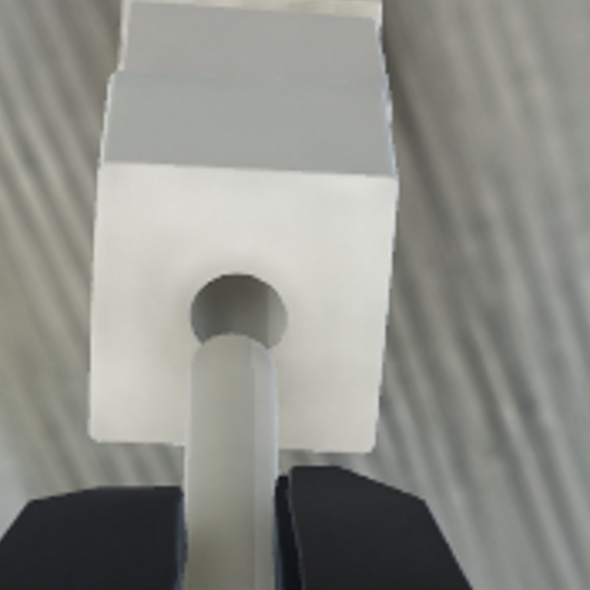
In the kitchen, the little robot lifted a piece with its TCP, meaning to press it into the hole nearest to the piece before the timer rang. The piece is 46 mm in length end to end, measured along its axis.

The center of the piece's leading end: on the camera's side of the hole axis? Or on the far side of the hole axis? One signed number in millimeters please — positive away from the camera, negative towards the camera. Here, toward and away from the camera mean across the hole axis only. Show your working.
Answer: Leading end at [231, 370], hole at [237, 317]
Gap along the axis ≈ 2.1 mm
Pushed straight in, it lands at [231, 360]
Its miss has a component of 42.9 px away from the camera
Scale that way ≈ 9.06 px/mm
Offset = 42.9 / 9.06 = 4.7 mm
So: +4.7
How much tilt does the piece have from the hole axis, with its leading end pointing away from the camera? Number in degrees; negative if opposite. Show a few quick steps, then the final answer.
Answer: If it were straight, the piece would be seen about 27° from end-on
It's seen about 28° from end-on
Its tail end leans 28 - 27 = 1° away from the camera, so its leading end points towards the camera
So: -1
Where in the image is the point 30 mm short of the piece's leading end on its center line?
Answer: [231, 532]
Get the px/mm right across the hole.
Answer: 10.2
